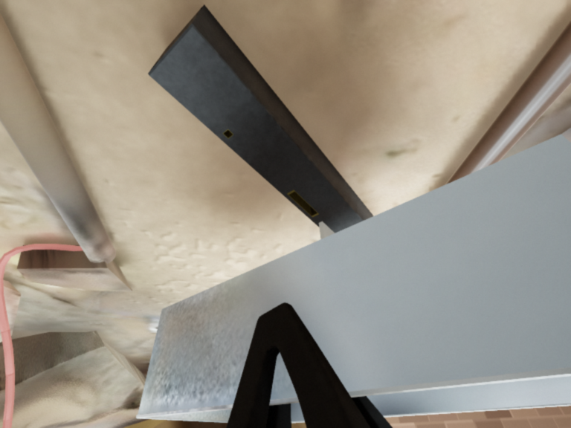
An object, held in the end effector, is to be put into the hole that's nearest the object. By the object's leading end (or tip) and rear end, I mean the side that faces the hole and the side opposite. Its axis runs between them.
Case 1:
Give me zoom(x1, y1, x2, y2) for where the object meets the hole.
zoom(170, 120, 450, 400)
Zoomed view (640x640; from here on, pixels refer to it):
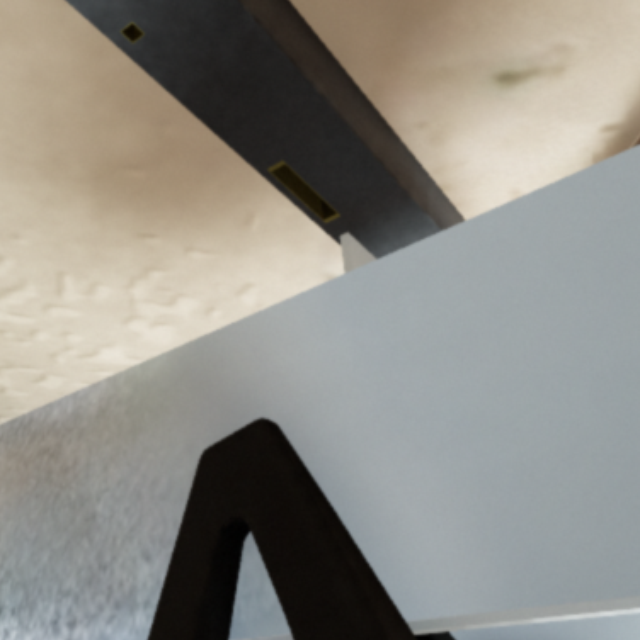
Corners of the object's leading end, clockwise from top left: [339, 236], [347, 232], [390, 271], [383, 274]
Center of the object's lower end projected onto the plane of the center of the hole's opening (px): [359, 220]
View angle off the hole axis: 47 deg
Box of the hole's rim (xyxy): [270, 163, 337, 220]
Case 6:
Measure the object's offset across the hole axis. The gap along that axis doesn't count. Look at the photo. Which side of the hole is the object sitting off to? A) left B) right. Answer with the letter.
B
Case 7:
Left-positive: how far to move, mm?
14 mm
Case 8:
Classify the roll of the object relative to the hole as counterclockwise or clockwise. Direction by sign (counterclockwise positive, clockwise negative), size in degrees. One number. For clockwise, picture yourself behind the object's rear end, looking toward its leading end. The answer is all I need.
0
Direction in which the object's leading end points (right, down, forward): [-0.03, -0.76, 0.65]
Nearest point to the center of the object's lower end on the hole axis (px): [309, 228]
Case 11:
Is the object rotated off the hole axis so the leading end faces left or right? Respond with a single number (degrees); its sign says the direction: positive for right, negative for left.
1
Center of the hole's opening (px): [305, 193]
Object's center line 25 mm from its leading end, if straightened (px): [381, 332]
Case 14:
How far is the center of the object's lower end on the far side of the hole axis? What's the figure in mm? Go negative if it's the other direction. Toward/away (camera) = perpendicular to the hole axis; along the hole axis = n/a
16
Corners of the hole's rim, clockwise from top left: [270, 172], [285, 163], [337, 213], [323, 220]
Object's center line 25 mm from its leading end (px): [379, 332]
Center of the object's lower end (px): [366, 254]
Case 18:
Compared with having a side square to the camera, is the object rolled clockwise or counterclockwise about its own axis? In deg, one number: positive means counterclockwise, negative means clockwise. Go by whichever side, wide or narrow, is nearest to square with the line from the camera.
25
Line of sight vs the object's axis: 54 deg
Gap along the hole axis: 13 mm
